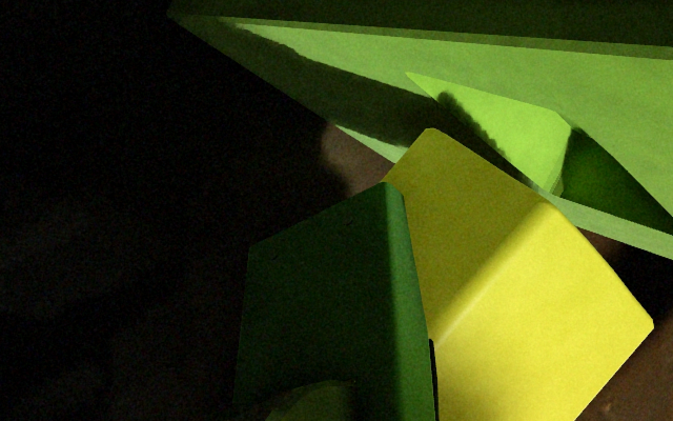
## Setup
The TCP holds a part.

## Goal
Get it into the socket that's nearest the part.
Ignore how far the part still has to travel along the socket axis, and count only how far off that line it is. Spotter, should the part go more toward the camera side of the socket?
Yes
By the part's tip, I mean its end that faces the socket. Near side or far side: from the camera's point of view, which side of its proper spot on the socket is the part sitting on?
Far side
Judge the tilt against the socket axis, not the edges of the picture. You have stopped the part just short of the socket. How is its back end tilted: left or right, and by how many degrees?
Left, 12°
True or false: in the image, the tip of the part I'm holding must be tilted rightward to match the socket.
False
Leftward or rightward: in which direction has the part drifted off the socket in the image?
Rightward
